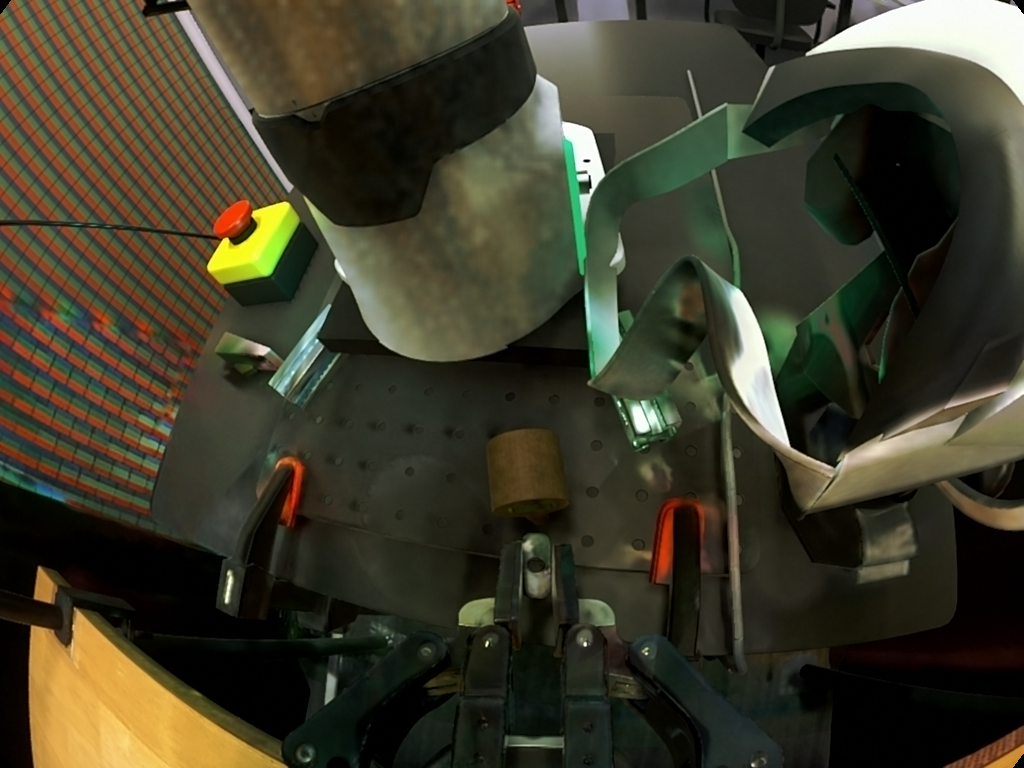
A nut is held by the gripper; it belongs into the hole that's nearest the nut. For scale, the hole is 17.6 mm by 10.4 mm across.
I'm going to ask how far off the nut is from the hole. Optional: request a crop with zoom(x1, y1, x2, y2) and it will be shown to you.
zoom(470, 460, 620, 610)
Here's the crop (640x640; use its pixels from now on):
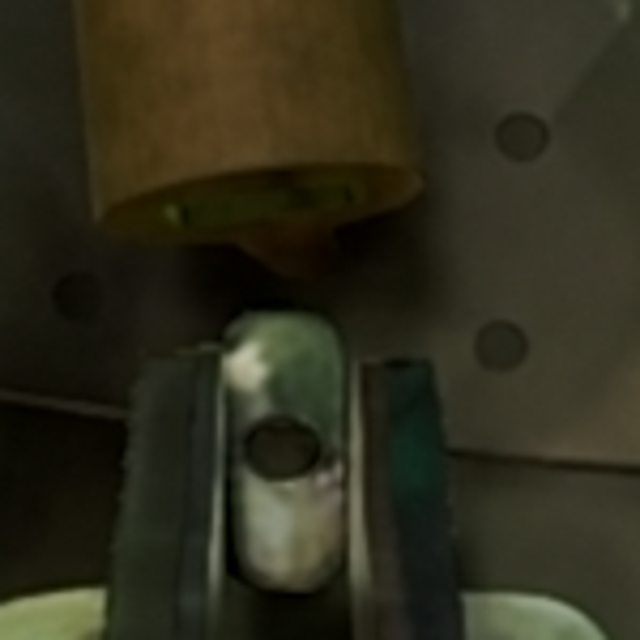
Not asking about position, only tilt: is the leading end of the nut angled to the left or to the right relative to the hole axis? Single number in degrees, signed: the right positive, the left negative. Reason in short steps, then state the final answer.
Leading end at (280, 313)
20 mm back along its center line: (285, 526)
If it were straight, that would be at (306, 524)
The difference has a component of 21.9 px to the left
At about 11.13 px/mm, that's 21.9 / 11.13 = 2.0 mm
Its tail end leans asin(2.0 / 20) = 6° that way, so its leading end points to the right
=> 6
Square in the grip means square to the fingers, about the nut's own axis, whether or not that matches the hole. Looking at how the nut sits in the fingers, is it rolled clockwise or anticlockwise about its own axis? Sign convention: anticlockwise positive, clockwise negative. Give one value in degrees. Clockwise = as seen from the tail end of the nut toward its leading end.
-1
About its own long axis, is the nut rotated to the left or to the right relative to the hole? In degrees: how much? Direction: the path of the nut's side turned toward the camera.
right, 9°
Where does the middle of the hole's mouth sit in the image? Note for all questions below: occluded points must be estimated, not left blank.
(261, 206)
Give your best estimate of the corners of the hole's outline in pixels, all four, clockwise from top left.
(161, 208), (346, 180), (356, 202), (181, 229)
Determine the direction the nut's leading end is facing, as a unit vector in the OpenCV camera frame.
[-0.01, -0.89, 0.45]
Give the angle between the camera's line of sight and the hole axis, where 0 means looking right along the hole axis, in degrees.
77°
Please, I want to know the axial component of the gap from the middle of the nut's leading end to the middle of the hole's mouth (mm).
11.3 mm
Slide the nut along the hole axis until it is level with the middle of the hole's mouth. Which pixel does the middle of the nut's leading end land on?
(265, 197)
